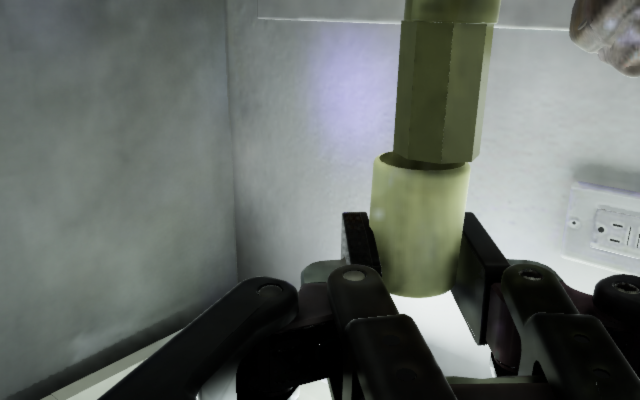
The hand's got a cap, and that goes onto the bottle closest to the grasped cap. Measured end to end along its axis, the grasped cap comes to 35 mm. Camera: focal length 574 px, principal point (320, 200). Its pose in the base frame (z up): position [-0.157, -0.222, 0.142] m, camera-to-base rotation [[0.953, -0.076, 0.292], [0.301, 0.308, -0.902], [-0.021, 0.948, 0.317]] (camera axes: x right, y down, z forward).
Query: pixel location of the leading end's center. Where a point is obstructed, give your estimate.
(421, 159)
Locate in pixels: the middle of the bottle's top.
(435, 153)
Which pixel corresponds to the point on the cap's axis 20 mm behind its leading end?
(416, 231)
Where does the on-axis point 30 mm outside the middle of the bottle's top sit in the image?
(425, 264)
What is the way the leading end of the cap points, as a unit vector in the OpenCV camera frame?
[0.02, -0.95, -0.31]
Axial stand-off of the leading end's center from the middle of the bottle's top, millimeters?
3.6 mm
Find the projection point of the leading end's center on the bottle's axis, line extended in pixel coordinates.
(434, 167)
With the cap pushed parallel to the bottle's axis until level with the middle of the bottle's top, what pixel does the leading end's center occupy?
(422, 145)
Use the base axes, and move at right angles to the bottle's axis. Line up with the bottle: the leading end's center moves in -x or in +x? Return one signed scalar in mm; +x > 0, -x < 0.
-0.6
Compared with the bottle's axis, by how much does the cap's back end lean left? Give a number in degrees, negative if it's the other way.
0
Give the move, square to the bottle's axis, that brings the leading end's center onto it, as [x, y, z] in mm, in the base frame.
[-0.6, 7.9, 0.0]
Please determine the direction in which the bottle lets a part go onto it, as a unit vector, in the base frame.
[0.00, 0.00, -1.00]
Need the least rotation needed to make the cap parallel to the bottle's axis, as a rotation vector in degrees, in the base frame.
[0, 0, 0]
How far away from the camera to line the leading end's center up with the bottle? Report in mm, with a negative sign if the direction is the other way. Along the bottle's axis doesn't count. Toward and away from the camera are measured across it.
-7.2
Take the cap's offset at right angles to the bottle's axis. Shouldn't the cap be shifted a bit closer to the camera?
Yes
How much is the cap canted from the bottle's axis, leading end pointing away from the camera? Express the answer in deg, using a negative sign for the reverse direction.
0
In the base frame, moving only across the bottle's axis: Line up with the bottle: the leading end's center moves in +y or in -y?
+y
